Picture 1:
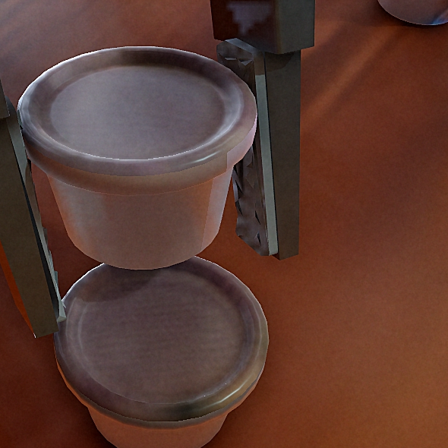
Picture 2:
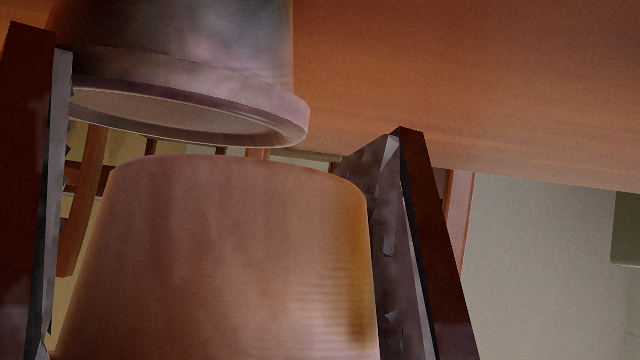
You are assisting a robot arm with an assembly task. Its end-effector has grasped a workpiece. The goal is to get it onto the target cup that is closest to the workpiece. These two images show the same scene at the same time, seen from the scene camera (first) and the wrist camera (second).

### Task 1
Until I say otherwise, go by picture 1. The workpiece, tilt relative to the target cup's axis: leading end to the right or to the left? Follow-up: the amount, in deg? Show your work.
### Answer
Leading end at (143, 221)
20 mm back along its center line: (138, 130)
If it were straight, that would be at (144, 138)
The difference has a component of 6.4 px to the left
At about 5.72 px/mm, that's 6.4 / 5.72 = 1.1 mm
Its rear end leans asin(1.1 / 20) = 3° that way, so its leading end points to the right
=> right, 3°
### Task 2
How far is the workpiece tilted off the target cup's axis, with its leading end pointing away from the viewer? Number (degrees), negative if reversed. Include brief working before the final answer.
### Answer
Leading end at (143, 221)
20 mm back along its center line: (138, 130)
If it were straight, that would be at (144, 138)
The difference has a component of 7.8 px away from the viewer
At about 3.66 px/mm, that's 7.8 / 3.66 = 2.1 mm
Its rear end leans asin(2.1 / 20) = 6° that way, so its leading end points toward the viewer
=> -6
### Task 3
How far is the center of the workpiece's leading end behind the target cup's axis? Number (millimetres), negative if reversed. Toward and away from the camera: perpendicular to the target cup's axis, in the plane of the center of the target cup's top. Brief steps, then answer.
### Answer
Picture 1: leading end at (143, 221), target cup at (161, 326)
Picture 2: leading end at (241, 182), target cup at (163, 121)
Let g be the gap along the axis, d the offset away from picture 1's camera, and s the offset to the right in picture 1
s ≈ -4.0 mm
In picture 1 it looks 20.2 mm out along the axis: 0.62 g + 0.78 d + 0.02 s = 20.2
In picture 2 it looks 5.6 mm out along the axis: 0.99 g - 0.11 d + 0.1 s = 5.6
Solving: g = 8.2 mm, d = 19.5 mm
=> 19.5
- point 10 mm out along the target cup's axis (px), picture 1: (163, 291)
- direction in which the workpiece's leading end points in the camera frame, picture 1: [-0.01, 0.66, 0.75]
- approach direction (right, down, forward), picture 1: [-0.06, 0.58, 0.81]
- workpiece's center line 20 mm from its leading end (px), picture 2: (223, 353)
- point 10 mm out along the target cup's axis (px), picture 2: (152, 190)
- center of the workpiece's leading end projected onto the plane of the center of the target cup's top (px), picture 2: (250, 116)
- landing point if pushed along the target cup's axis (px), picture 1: (143, 251)
